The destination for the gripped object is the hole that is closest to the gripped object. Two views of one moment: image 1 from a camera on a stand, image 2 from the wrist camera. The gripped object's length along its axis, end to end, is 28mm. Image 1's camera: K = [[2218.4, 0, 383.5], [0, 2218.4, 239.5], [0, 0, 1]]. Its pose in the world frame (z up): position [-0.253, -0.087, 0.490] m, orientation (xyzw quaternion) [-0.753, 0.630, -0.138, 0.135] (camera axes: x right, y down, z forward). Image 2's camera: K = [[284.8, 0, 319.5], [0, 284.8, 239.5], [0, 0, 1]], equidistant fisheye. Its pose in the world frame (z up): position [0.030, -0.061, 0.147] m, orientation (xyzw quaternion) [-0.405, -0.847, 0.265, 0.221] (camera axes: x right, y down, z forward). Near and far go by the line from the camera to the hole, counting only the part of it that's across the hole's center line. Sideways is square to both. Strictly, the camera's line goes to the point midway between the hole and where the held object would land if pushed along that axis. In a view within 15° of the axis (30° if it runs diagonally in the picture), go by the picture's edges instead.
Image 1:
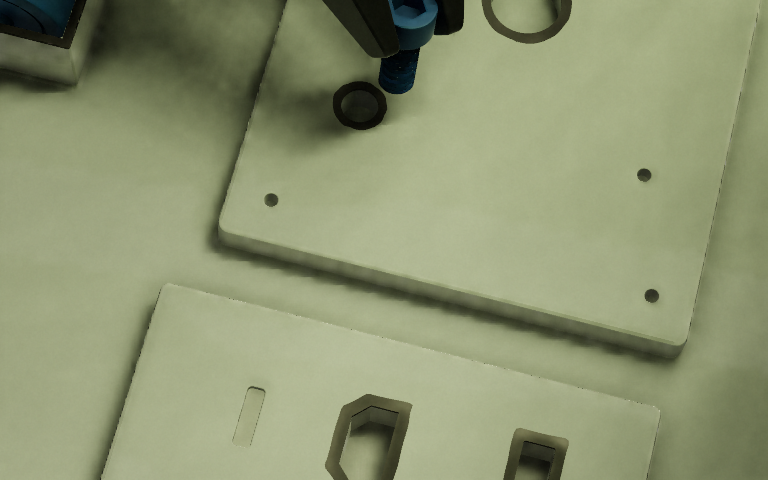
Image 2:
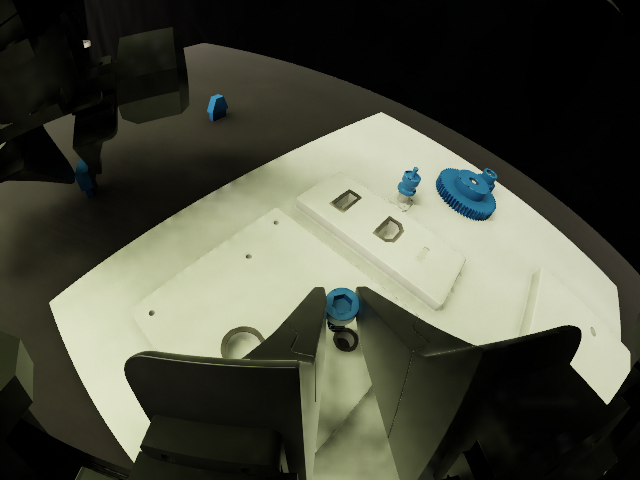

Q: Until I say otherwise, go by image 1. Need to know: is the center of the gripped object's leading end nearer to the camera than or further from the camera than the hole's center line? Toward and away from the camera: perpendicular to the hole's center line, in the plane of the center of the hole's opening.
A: further
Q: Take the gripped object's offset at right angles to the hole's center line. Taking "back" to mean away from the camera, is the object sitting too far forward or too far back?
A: too far back
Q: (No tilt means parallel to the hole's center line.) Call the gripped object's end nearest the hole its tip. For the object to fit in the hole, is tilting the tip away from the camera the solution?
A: Yes
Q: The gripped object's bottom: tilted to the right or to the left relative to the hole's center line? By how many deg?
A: 3° left
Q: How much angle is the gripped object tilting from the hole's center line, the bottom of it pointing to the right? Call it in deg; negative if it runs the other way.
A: -3
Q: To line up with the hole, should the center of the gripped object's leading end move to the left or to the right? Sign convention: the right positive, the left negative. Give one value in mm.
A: -8.0
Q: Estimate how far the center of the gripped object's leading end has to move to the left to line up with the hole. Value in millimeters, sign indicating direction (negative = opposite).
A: 8.0
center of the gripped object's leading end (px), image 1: [396, 81]
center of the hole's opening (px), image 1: [359, 105]
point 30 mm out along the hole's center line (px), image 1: [363, 47]
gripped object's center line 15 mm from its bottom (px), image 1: [402, 41]
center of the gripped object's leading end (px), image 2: [336, 323]
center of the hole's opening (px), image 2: [345, 339]
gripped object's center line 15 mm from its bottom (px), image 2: [339, 314]
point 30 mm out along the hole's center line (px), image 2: [363, 314]
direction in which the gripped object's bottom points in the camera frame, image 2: [-0.03, 0.53, 0.85]
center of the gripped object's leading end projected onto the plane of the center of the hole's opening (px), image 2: [330, 333]
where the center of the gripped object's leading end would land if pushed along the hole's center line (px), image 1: [393, 104]
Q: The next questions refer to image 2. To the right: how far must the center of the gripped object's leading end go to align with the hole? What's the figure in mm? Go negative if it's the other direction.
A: 8.0
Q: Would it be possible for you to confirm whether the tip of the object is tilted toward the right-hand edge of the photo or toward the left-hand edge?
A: It is tilted toward the right-hand edge.
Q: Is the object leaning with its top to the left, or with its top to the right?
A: Top to the left
